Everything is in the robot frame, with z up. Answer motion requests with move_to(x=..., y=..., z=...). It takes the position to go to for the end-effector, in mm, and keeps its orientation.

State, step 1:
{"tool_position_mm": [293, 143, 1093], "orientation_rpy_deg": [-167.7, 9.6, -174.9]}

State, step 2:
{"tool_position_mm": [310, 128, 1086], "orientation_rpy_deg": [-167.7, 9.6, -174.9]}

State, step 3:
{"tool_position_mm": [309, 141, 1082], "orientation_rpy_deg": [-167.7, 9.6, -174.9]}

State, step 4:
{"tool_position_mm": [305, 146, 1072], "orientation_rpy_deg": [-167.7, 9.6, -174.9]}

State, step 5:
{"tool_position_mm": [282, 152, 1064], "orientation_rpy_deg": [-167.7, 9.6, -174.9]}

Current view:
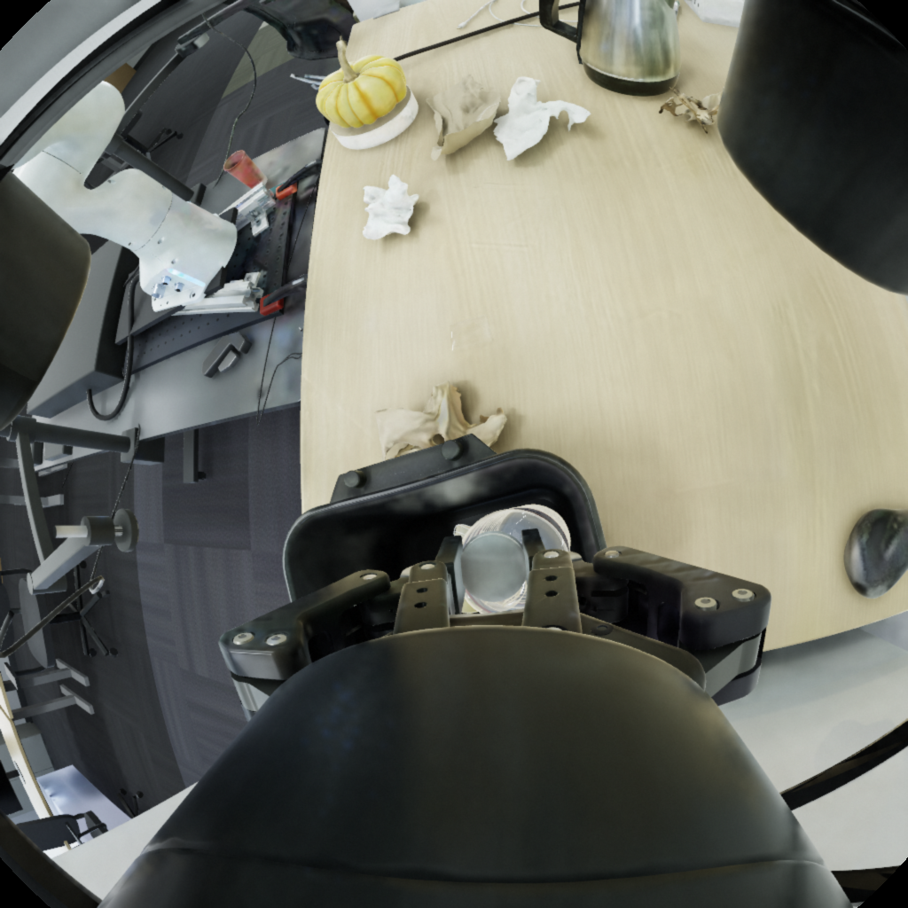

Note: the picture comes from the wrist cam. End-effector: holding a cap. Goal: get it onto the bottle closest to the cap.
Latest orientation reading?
[-167.7, 9.6, -174.9]
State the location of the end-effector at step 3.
[309, 141, 1082]
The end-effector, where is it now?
[282, 152, 1064]
